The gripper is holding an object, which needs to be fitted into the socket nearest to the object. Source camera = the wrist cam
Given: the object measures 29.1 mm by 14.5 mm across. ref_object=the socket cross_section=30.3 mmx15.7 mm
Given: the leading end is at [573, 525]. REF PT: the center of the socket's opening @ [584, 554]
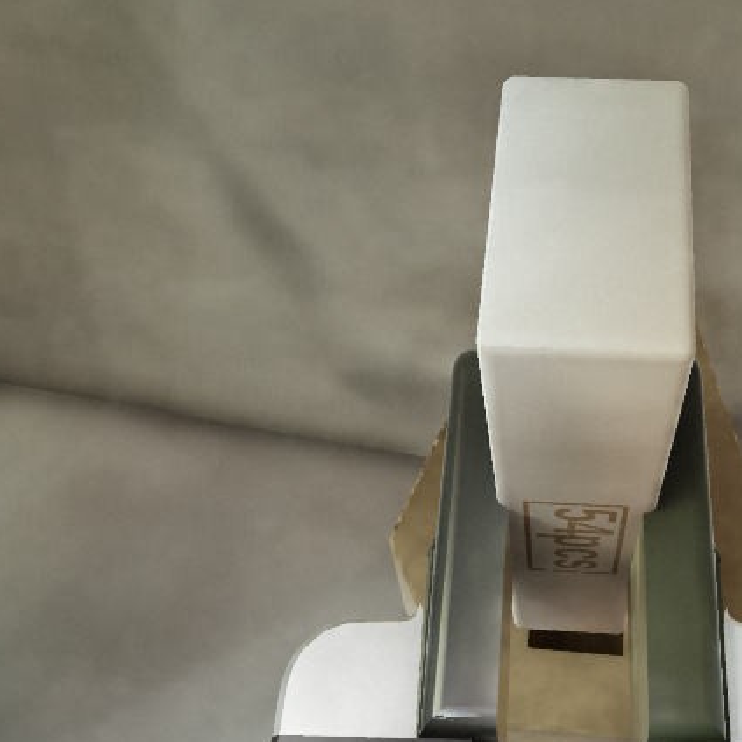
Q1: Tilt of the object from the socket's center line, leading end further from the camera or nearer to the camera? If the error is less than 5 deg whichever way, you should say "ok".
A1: Further
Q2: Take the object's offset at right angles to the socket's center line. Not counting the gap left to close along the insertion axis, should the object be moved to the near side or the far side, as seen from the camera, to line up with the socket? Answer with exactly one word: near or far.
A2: far
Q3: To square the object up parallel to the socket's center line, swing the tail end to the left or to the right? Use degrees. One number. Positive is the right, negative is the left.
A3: 1
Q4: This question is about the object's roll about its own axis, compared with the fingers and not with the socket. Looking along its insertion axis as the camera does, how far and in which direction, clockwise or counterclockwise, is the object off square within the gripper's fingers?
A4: It's 2° clockwise off square in the fingers.
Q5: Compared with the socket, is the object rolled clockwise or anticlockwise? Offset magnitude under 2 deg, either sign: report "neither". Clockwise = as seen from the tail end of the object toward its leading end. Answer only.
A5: neither
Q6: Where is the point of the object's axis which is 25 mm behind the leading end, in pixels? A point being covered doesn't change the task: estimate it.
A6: [577, 453]
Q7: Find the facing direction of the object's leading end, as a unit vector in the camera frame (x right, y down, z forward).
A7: [0.03, 0.50, 0.86]
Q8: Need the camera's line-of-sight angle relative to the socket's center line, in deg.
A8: 25
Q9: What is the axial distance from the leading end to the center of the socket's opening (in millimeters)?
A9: 15.8
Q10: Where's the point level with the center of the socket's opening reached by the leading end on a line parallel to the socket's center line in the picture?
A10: [568, 572]
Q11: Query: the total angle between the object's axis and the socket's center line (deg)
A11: 8
